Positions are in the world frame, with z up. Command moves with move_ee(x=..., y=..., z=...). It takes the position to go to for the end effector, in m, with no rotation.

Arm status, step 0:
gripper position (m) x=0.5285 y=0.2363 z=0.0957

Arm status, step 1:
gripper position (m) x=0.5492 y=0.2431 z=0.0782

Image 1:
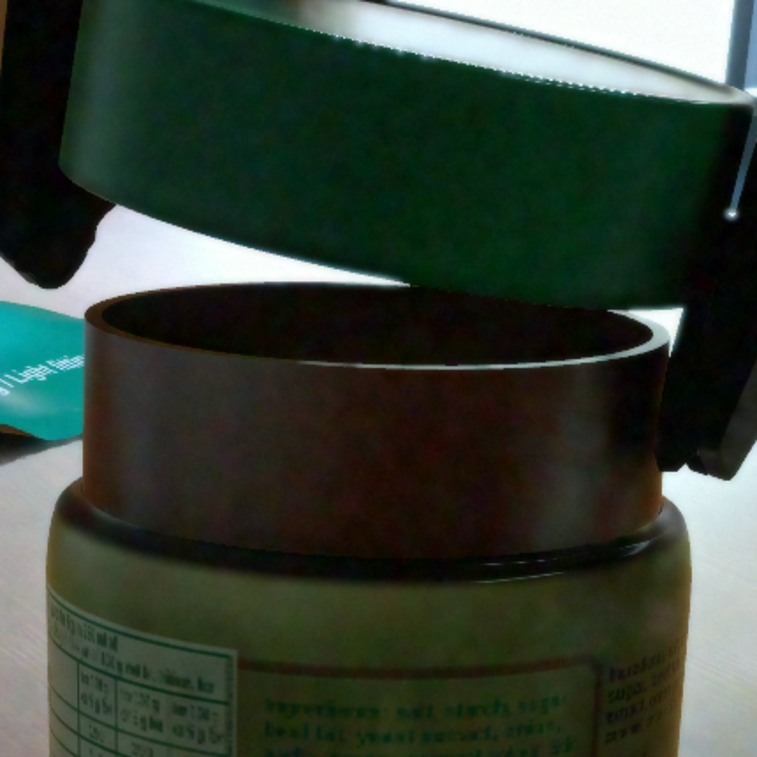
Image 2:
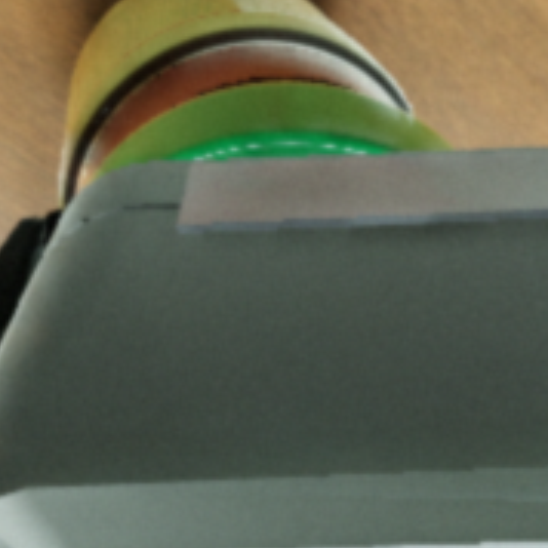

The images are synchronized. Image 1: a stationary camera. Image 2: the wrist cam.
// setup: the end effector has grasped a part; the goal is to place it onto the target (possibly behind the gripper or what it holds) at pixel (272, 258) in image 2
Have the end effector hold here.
move_ee(x=0.5492, y=0.2431, z=0.0782)

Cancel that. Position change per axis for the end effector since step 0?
x=0.0207 y=0.0068 z=-0.0175

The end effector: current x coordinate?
0.5492 m

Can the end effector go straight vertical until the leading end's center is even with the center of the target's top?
move_ee(x=0.5492, y=0.2431, z=0.0686)
